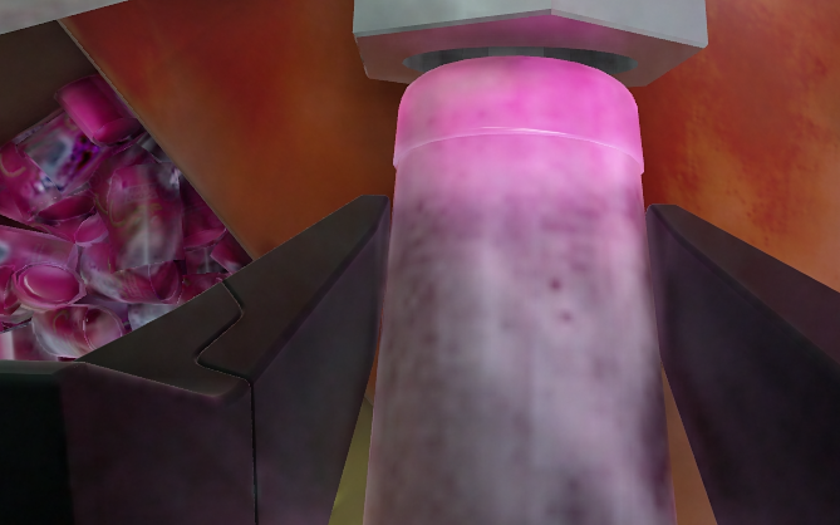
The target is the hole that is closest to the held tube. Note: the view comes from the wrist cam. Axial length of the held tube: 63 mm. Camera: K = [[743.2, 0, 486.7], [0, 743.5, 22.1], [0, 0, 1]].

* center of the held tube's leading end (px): (518, 84)
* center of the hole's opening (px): (520, 64)
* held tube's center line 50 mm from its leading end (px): (520, 436)
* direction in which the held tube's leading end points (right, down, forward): [0.02, -0.80, 0.59]
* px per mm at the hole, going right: 5.8
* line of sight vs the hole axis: 77°
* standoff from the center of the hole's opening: 5 mm
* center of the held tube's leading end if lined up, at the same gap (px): (520, 92)
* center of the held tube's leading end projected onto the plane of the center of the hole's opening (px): (518, 55)
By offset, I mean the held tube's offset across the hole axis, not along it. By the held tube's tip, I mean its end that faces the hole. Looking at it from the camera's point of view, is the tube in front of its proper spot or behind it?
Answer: front
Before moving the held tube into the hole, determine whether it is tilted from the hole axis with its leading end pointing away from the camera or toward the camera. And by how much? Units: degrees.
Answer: away, 21°
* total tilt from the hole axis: 21°
